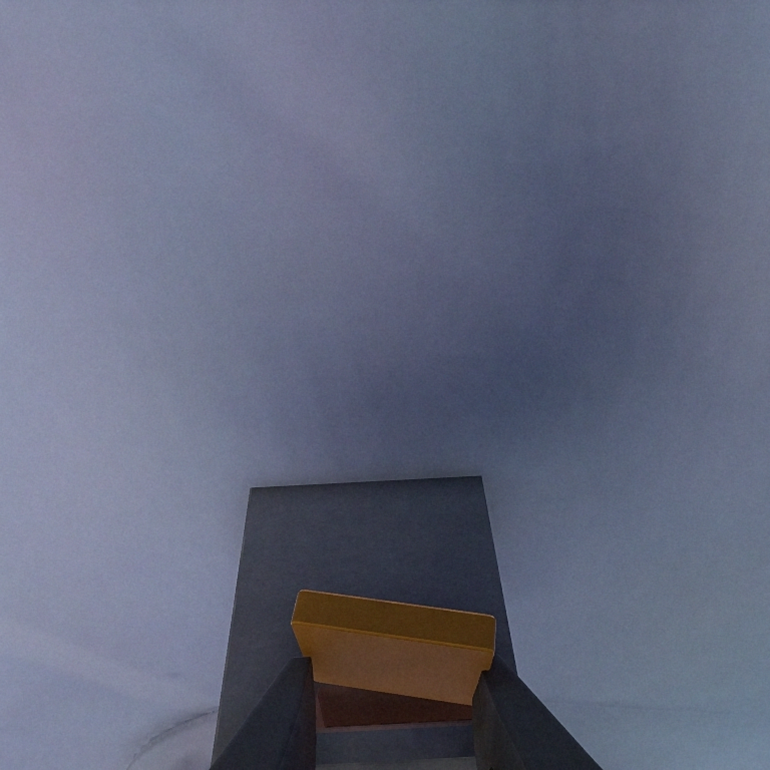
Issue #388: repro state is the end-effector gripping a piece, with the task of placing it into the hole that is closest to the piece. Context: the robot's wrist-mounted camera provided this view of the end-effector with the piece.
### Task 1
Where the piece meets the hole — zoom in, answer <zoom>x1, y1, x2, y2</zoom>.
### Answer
<zoom>230, 470, 530, 770</zoom>
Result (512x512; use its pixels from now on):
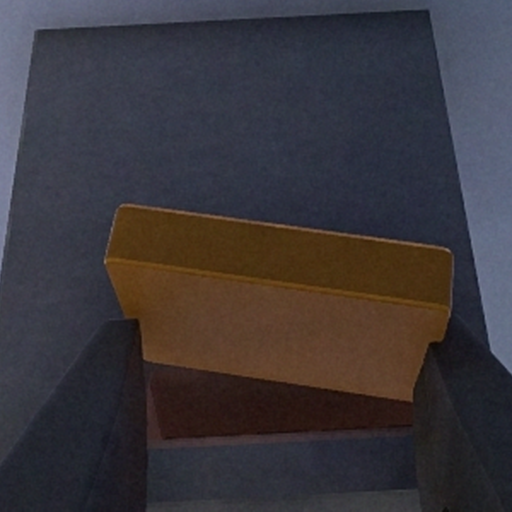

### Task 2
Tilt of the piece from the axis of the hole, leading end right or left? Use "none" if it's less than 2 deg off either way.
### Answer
none

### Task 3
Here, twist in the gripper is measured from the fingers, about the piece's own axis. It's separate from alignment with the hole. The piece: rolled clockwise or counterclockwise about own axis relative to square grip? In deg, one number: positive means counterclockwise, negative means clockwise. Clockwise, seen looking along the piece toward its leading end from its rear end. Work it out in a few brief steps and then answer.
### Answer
Across its leading end, its midline runs from [145, 335] to [427, 377]
Square in the fingers, that would run from [142, 361] to [426, 350]
So it's rolled about 10° clockwise
=> -10

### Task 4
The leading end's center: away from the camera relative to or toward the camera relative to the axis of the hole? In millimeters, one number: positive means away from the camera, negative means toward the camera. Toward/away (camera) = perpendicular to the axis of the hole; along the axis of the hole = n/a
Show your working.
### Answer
Leading end at [284, 355], hole at [287, 397]
Gap along the axis ≈ 13.6 mm
Pushed straight in, it lands at [288, 421]
Its miss has a component of 24.1 px toward the camera
Scale that way ≈ 10.12 px/mm
Offset = 24.1 / 10.12 = 2.4 mm
=> -2.4

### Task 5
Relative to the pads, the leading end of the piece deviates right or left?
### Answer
right

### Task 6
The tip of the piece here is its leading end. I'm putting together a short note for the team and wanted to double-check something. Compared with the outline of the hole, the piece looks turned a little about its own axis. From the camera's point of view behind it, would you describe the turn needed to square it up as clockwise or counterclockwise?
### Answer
Counterclockwise

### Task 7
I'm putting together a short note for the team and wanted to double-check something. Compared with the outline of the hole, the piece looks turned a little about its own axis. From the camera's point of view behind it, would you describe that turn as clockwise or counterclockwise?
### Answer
Clockwise

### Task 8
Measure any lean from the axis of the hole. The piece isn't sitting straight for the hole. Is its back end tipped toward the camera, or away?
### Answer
Toward

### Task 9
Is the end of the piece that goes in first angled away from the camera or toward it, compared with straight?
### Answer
away

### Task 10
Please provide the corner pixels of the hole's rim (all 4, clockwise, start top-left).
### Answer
[148, 371], [423, 356], [432, 425], [145, 440]

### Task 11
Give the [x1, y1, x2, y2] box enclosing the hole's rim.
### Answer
[145, 356, 432, 440]

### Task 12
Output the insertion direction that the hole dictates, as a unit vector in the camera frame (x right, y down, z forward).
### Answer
[0.04, 0.75, 0.66]

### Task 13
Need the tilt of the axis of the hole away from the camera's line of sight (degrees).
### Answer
25 deg

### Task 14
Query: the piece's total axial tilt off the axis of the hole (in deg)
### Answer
11 deg
